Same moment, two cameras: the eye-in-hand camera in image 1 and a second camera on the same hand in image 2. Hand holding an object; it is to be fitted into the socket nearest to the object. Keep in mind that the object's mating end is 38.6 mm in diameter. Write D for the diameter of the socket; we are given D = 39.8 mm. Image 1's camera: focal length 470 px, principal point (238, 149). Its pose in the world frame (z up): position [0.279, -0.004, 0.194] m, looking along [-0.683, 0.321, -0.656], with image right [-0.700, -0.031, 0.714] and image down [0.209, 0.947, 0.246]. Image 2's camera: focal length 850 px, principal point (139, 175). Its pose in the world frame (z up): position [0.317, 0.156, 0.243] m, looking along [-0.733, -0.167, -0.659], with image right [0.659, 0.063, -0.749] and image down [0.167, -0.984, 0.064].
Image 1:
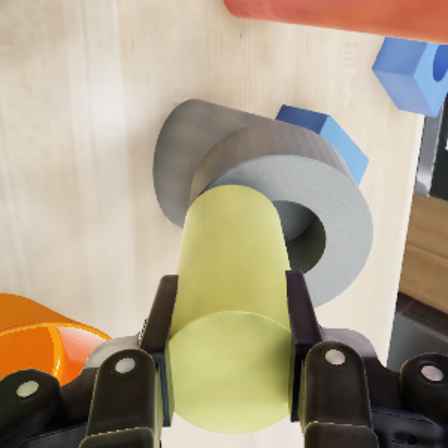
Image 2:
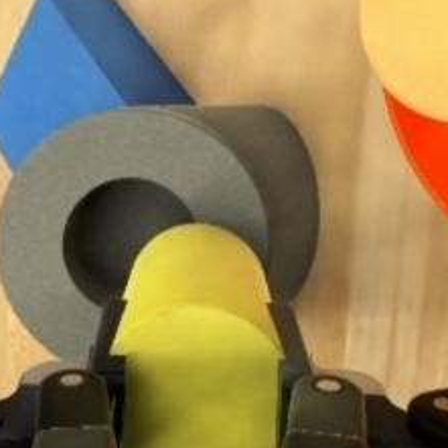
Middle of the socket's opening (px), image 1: (278, 242)
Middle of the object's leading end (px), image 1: (232, 228)
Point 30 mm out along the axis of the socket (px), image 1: (286, 289)
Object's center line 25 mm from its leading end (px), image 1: (232, 264)
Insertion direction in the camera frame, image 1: [-0.02, -0.38, 0.92]
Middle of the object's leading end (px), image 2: (197, 290)
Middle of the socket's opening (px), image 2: (131, 246)
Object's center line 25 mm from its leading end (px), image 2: (197, 318)
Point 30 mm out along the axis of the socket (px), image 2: (121, 268)
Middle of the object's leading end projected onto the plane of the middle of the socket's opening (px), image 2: (197, 286)
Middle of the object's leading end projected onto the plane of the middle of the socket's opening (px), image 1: (232, 221)
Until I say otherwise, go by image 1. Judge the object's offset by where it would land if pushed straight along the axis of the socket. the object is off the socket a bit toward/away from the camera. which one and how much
toward, 12 mm
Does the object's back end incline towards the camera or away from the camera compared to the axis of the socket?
Towards
